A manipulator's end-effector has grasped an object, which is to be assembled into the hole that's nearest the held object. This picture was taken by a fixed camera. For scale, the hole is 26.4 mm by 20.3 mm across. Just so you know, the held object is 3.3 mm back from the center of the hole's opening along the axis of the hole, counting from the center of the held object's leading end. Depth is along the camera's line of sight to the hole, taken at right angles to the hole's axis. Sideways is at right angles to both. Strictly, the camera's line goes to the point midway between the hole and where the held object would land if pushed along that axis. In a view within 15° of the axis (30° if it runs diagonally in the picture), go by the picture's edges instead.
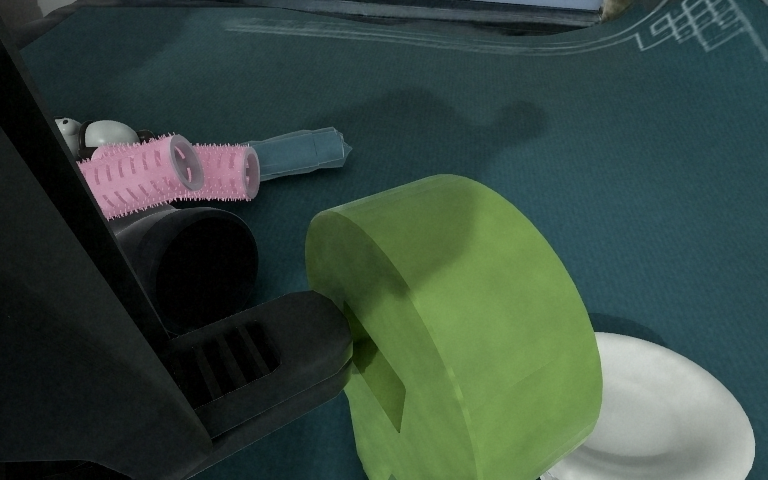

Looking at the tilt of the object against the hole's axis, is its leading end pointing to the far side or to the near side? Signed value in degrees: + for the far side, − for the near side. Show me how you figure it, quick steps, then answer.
If it were straight, the object would be seen about 75° from end-on
It's seen about 70° from end-on
Its rear end leans 75 - 70 = 5° to the near side, so its leading end points to the far side
Final answer: 5

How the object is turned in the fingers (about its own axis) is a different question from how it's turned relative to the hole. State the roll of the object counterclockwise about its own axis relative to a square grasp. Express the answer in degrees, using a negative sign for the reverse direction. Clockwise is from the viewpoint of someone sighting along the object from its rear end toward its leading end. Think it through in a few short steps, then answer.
Across its leading end, its midline runs from [325, 310] to [357, 351]
Square in the fingers, that would run from [325, 308] to [356, 354]
So it's rolled about 8° counterclockwise
Final answer: 8

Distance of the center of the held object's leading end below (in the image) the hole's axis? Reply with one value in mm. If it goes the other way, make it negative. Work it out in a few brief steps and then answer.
Leading end at [340, 330], hole at [371, 365]
Gap along the axis ≈ 3.3 mm
Pushed straight in, it lands at [353, 324]
Its miss has a component of 44.6 px toward the top of the picture
Scale that way ≈ 4.43 px/mm
Offset = 44.6 / 4.43 = 10.1 mm
Final answer: -10.1

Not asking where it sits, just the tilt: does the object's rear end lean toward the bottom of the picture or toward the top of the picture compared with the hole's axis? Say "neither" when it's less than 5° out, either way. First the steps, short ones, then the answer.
Leading end at [340, 330]
50 mm back along its center line: [90, 447]
If it were straight, that would be at [94, 442]
The difference has a component of 4.3 px toward the bottom of the picture
At about 5.73 px/mm, that's 4.3 / 5.73 = 0.8 mm
Its rear end leans asin(0.8 / 50) = 1° that way, so its leading end points toward the top of the picture
Final answer: neither

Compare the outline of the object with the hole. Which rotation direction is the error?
Counterclockwise

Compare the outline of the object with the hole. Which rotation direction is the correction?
Clockwise
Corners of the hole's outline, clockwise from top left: [343, 297], [406, 388], [399, 435], [344, 348]
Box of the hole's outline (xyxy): [343, 297, 406, 435]
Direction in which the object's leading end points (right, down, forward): [0.82, -0.31, 0.49]
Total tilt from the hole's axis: 5°
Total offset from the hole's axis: 10.1 mm
